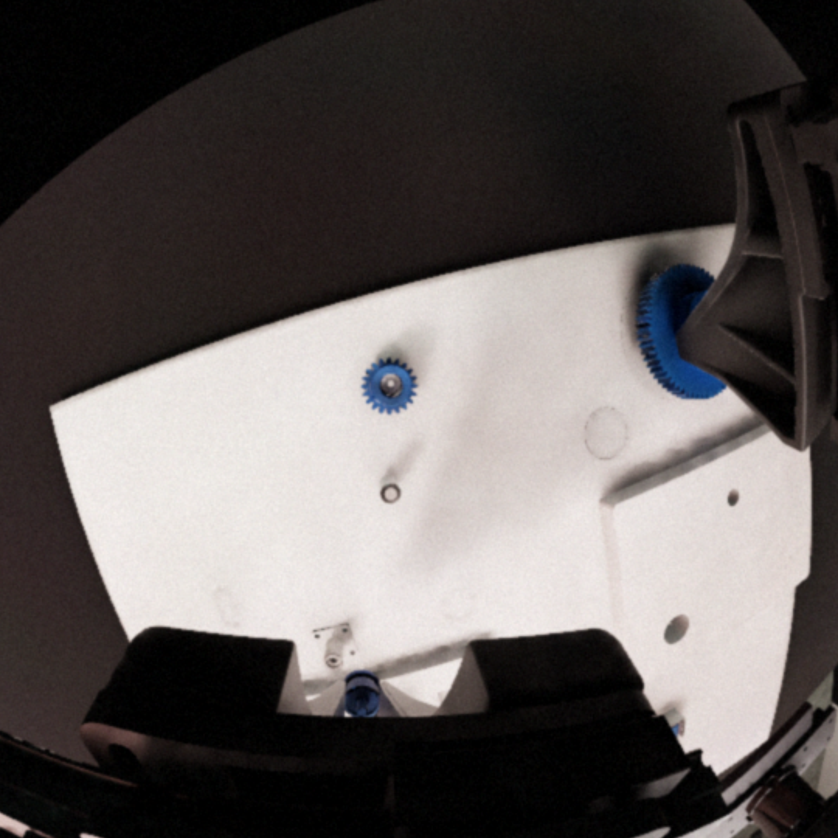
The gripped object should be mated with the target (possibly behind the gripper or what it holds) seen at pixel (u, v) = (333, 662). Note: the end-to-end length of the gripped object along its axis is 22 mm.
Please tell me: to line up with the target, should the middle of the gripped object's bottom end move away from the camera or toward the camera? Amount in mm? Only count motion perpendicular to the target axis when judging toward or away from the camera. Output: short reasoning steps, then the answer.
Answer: Leading end at [361, 686], target at [333, 662]
Gap along the axis ≈ 23.0 mm
Pushed straight on, it lands at [360, 654]
Its miss has a component of 8.9 px toward the camera
Scale that way ≈ 1.97 px/mm
Offset = 8.9 / 1.97 = 4.5 mm
So: Away, 4.5 mm
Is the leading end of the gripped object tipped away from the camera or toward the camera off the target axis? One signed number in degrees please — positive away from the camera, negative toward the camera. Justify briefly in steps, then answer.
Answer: If it were straight, the gripped object would be seen about 36° from end-on
It's seen about 24° from end-on
Its back end leans 36 - 24 = 12° toward the camera, so its leading end points away from the camera
So: 12
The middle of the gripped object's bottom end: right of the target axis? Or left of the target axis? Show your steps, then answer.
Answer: Leading end at [361, 686], target at [333, 662]
Gap along the axis ≈ 23.0 mm
Pushed straight on, it lands at [360, 654]
Its miss has a component of 27.2 px right
Scale that way ≈ 2.44 px/mm
Offset = 27.2 / 2.44 = 11.1 mm
So: Right
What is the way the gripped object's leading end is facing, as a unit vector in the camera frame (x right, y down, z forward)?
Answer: [-0.01, 0.15, 0.99]
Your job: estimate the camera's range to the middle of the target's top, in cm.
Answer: 19.7 cm
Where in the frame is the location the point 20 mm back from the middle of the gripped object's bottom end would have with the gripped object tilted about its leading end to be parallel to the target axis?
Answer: [362, 719]
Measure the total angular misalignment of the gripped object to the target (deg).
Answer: 12°
